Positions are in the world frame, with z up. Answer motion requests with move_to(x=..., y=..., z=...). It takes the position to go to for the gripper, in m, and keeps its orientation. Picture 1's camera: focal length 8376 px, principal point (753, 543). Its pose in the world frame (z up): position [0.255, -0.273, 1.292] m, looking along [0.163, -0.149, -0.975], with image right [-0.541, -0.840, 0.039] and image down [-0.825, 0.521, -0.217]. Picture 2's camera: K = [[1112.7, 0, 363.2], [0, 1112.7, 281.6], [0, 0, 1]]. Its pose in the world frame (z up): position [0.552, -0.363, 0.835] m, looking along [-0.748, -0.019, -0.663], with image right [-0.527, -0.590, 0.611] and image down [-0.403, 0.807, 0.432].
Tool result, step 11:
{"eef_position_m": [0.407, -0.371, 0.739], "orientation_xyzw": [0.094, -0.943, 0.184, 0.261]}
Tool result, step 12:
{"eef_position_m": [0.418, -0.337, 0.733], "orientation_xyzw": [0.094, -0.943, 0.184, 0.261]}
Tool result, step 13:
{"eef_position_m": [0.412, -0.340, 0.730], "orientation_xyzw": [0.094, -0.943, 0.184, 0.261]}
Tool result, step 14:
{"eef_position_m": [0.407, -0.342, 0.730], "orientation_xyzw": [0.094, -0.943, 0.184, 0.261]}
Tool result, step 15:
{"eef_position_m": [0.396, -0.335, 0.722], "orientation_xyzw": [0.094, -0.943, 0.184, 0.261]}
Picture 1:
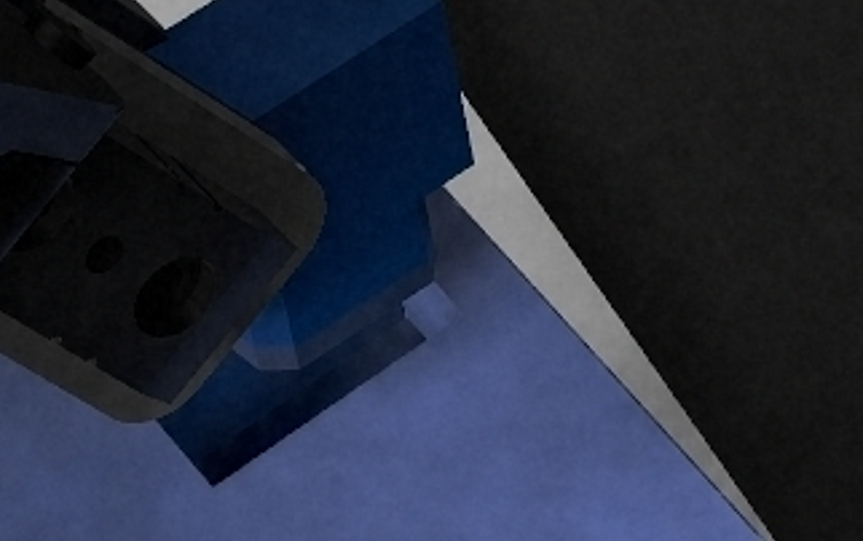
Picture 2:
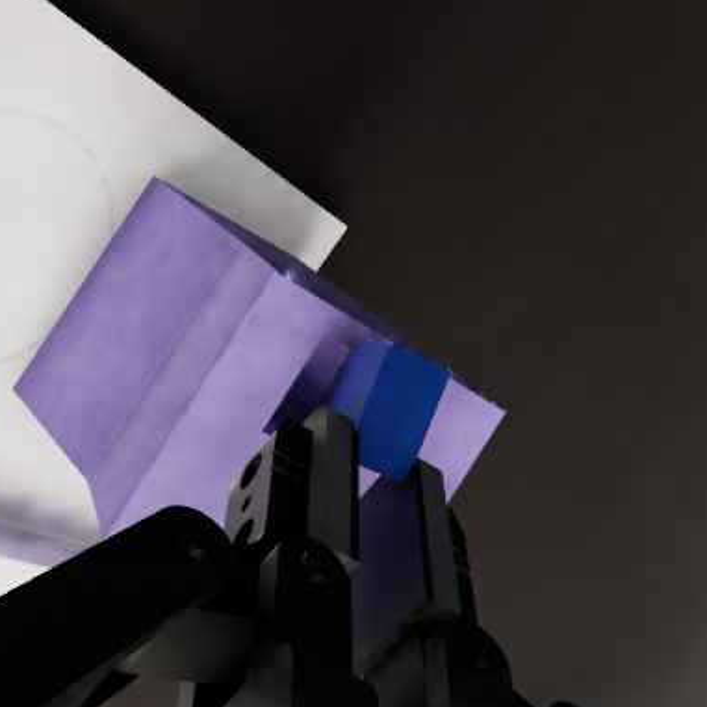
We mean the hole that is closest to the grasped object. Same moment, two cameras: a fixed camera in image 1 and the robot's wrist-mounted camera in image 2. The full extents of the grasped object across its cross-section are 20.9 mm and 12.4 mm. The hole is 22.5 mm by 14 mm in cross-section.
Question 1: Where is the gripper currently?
[0.396, -0.335, 0.722]
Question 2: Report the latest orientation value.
[0.094, -0.943, 0.184, 0.261]
